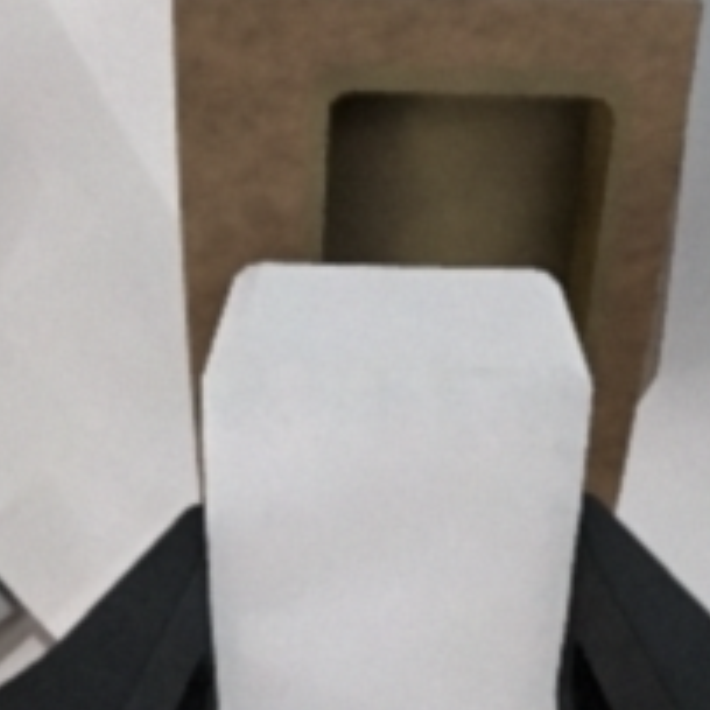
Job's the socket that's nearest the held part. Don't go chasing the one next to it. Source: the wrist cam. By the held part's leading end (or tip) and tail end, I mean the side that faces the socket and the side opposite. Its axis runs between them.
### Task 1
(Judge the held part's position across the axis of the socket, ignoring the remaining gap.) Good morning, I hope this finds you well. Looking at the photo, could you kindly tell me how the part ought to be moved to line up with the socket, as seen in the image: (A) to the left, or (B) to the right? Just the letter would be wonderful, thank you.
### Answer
B
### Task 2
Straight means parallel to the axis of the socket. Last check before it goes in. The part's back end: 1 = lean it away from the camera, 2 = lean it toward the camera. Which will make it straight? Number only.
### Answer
1
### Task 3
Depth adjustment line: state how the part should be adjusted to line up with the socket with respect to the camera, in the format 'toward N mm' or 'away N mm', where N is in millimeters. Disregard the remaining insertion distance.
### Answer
toward 4.2 mm
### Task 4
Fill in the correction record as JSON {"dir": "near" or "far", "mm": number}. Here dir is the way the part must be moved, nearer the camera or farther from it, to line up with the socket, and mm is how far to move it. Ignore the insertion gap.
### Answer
{"dir": "near", "mm": 4.2}
